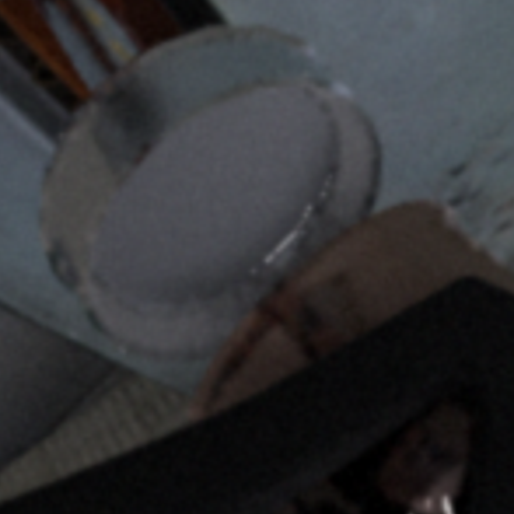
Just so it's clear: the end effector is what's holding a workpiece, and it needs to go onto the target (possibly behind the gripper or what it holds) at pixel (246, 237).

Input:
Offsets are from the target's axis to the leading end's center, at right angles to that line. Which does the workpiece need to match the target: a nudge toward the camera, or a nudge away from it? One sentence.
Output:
It needs a nudge toward the camera.
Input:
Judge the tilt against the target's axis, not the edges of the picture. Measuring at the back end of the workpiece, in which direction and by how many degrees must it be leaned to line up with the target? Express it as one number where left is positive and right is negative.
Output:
+2°
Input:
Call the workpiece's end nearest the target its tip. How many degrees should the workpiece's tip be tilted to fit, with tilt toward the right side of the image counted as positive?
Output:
2°
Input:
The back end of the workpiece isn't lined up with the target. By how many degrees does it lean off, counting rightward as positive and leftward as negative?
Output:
+2°
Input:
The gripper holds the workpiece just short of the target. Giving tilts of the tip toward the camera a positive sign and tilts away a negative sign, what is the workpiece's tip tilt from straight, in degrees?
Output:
+7°
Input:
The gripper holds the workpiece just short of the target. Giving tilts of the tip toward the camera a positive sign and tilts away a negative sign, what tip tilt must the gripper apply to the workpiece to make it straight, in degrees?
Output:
-7°
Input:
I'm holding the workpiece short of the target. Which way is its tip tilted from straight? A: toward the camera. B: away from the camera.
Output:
A
